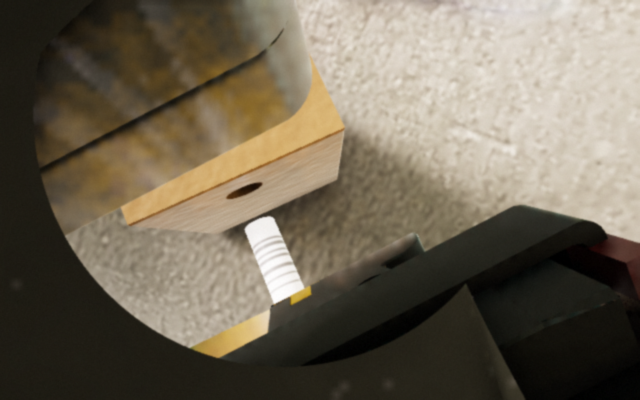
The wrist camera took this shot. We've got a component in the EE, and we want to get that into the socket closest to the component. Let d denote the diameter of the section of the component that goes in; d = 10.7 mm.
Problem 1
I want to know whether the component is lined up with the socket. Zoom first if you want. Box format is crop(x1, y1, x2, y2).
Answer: crop(180, 170, 330, 320)
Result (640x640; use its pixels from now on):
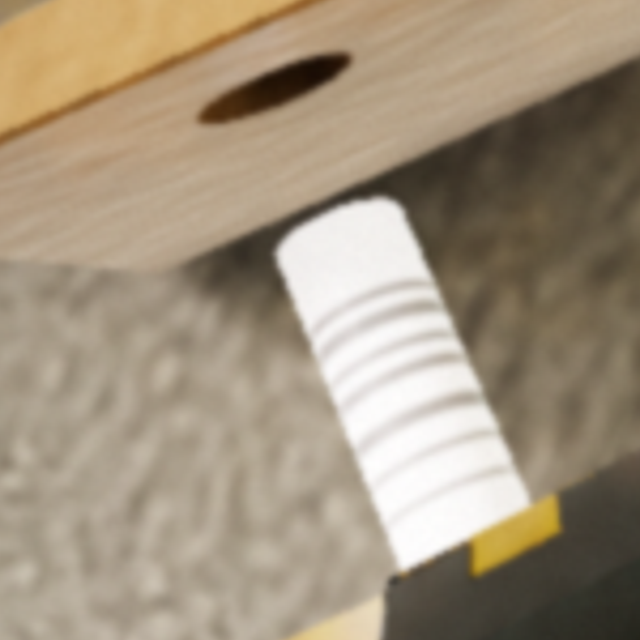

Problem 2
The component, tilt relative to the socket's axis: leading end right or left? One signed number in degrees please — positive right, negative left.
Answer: +1

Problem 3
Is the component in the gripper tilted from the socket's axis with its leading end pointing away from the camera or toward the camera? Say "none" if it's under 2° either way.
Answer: away

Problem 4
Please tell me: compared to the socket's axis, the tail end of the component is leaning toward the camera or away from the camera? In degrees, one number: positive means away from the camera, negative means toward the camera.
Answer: -14

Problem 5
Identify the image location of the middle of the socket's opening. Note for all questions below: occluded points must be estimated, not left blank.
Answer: (276, 89)

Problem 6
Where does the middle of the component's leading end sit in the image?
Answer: (339, 233)

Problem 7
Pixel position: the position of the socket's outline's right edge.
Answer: (353, 57)

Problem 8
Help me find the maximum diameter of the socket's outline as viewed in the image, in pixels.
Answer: 169 px

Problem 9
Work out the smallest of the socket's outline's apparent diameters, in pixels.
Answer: 36 px

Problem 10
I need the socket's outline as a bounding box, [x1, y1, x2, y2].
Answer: [196, 52, 353, 124]

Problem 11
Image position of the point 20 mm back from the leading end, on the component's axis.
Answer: (432, 455)

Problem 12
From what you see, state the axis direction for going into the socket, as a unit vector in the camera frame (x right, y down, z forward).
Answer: [-0.41, -0.90, 0.12]

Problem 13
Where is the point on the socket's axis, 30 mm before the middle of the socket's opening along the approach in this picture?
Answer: (422, 425)

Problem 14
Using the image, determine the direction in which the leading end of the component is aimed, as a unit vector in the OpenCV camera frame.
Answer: [-0.42, -0.84, 0.35]

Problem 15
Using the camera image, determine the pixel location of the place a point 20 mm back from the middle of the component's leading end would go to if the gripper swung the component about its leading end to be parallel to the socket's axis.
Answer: (437, 459)

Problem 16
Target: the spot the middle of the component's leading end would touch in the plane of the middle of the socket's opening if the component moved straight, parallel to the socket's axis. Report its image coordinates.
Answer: (277, 90)
